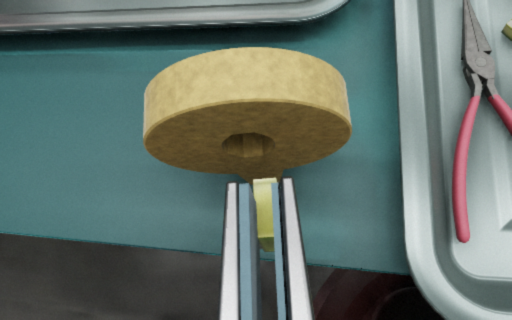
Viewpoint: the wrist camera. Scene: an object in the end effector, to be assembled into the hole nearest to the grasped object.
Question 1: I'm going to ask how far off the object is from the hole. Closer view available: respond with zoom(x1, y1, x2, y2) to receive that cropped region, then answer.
zoom(160, 120, 330, 290)
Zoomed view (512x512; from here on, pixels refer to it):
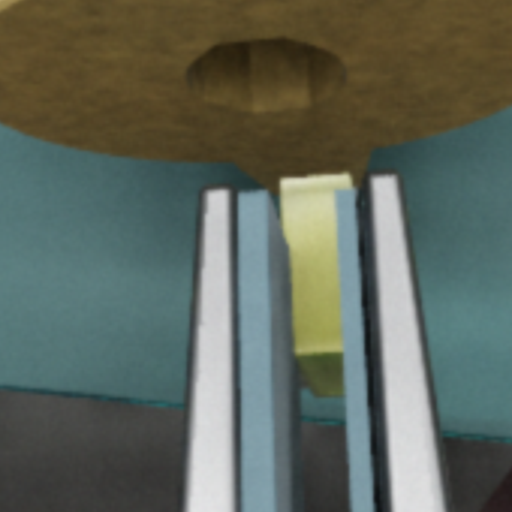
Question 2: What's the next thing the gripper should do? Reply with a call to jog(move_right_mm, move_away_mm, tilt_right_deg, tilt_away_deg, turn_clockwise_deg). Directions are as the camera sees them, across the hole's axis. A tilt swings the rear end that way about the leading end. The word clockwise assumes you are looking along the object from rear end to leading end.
jog(-6.2, -2.5, 1, 5, 0)
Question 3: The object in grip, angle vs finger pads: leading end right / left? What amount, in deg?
0°
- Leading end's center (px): (326, 210)
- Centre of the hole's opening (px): (267, 78)
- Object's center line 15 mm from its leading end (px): (333, 330)
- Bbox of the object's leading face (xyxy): [279, 171, 366, 243]
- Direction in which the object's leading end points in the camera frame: [-0.04, -0.92, 0.39]
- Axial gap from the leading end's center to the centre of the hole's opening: 16.8 mm
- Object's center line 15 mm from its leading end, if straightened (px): (335, 332)
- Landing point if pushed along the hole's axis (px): (316, 81)
